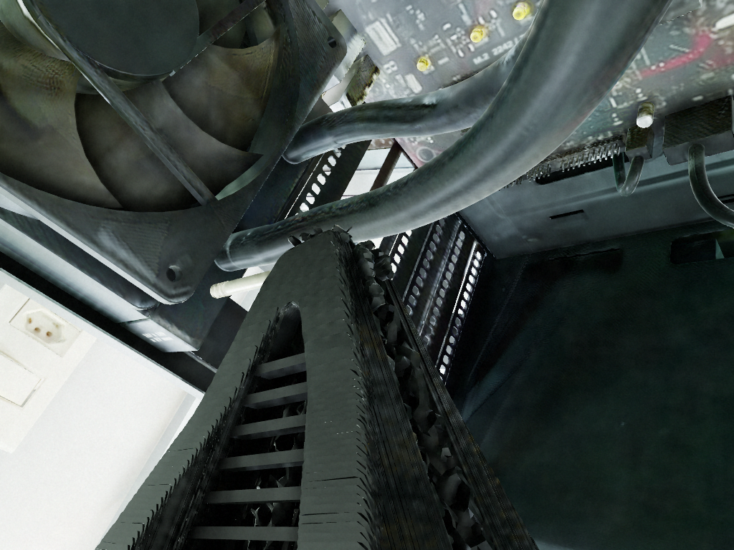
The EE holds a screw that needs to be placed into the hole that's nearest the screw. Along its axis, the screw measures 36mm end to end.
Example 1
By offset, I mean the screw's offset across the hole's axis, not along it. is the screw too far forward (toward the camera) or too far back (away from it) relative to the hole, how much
too far back, 2 mm

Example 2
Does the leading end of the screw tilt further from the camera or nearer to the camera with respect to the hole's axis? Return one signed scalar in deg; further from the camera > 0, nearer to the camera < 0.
-1

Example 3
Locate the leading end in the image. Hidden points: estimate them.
(215, 291)

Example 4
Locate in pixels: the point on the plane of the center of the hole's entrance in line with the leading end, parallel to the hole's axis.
(188, 297)

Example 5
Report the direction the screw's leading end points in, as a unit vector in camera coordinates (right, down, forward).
[-0.71, 0.15, 0.69]

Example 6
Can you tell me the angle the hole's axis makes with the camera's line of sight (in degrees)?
26 deg

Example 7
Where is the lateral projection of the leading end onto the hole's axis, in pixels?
(200, 265)

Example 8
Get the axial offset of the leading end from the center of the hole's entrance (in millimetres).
14 mm

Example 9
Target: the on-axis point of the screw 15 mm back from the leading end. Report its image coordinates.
(249, 283)

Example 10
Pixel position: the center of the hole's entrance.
(174, 273)

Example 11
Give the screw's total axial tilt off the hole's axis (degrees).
1 deg
